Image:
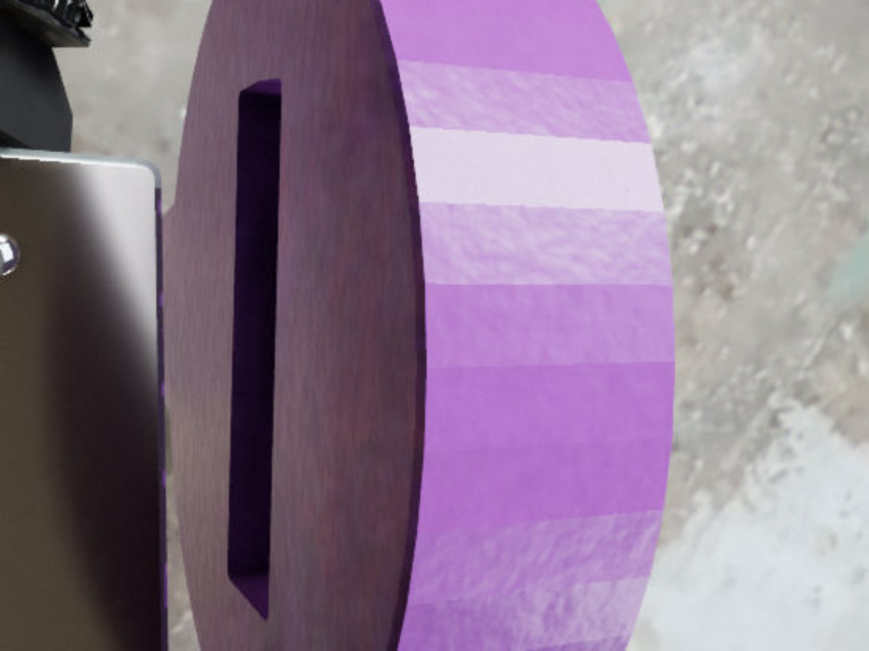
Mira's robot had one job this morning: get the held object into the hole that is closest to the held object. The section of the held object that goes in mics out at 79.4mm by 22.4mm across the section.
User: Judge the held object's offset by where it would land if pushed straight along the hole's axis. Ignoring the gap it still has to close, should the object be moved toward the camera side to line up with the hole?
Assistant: Yes
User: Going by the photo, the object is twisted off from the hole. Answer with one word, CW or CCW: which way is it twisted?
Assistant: CCW
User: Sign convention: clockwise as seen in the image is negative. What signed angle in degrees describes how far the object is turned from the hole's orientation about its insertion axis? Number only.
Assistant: 8
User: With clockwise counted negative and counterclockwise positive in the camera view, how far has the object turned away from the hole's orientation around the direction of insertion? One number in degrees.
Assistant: +8°
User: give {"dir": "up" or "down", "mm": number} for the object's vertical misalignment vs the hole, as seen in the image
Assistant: {"dir": "down", "mm": 12}
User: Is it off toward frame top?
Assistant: No
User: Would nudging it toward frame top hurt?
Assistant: No
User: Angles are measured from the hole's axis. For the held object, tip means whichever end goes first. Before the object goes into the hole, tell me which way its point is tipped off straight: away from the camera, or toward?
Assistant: Away
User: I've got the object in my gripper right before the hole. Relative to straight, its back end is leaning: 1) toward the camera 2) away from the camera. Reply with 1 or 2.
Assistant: 1
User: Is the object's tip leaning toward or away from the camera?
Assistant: It's leaning away from the camera.
